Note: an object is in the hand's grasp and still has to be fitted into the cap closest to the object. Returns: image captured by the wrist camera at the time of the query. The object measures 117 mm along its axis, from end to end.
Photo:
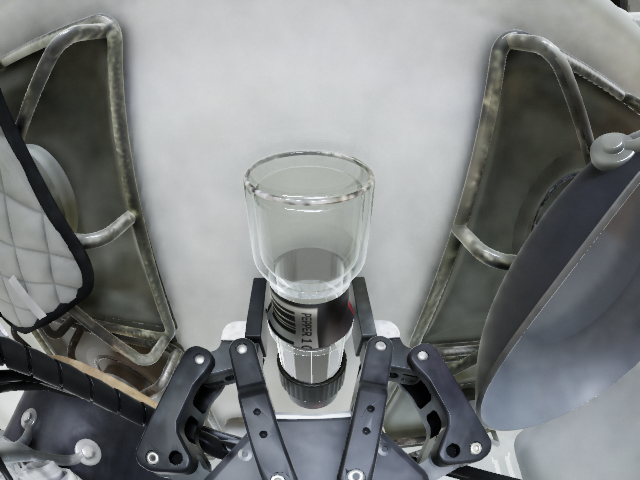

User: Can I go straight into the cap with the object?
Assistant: No. Tilt the object's rear end 4° farther from the camera, pivoting on its leading end. Move the object 2.3 mm farther from the camera. Then slide it straight in.
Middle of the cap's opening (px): [311, 357]
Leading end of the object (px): [311, 357]
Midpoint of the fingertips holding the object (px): [308, 285]
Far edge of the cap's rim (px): [311, 333]
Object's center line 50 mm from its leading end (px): [310, 301]
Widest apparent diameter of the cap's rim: 63 px
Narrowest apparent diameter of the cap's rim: 50 px
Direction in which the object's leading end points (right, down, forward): [-0.02, 0.81, 0.58]
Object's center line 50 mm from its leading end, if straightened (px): [310, 296]
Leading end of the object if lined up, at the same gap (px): [311, 354]
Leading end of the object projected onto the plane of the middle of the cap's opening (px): [311, 360]
